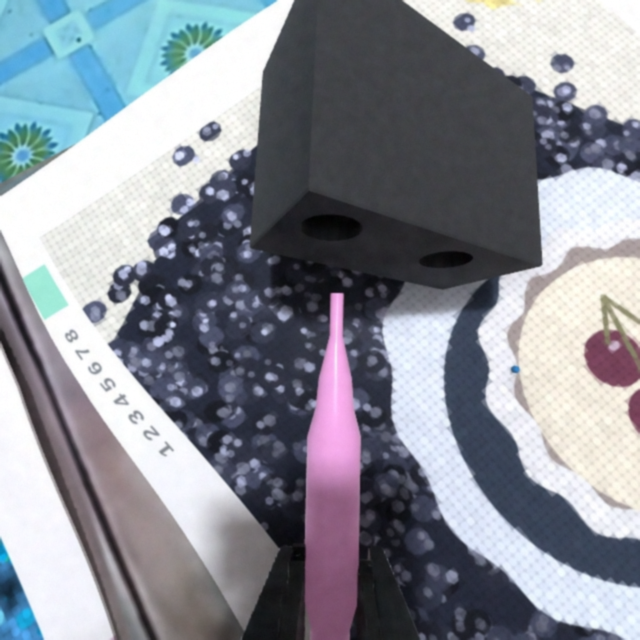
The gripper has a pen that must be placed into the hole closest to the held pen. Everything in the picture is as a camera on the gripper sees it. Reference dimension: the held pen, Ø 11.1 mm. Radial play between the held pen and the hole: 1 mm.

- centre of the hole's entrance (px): (331, 228)
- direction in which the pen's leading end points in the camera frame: [0.02, -1.00, 0.05]
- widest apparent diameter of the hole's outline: 62 px
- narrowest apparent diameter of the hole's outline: 26 px
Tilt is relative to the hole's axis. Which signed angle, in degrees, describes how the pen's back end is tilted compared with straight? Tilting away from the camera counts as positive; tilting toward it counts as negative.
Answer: +5.7°
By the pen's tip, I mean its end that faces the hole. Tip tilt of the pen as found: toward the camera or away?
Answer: As found, the tip is tilted 5.7° toward the camera.
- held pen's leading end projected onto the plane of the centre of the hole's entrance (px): (339, 234)
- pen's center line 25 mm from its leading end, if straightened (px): (332, 414)
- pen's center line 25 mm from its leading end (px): (334, 412)
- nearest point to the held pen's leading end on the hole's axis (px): (328, 290)
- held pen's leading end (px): (337, 293)
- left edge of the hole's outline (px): (299, 228)
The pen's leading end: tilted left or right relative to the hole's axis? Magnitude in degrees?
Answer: 0.9° left
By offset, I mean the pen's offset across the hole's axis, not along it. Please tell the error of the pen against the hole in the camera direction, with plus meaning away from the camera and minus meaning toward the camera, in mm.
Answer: +3.1 mm
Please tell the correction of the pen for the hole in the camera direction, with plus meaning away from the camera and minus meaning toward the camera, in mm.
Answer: -3.1 mm
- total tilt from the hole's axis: 5.8°
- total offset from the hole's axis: 3.5 mm
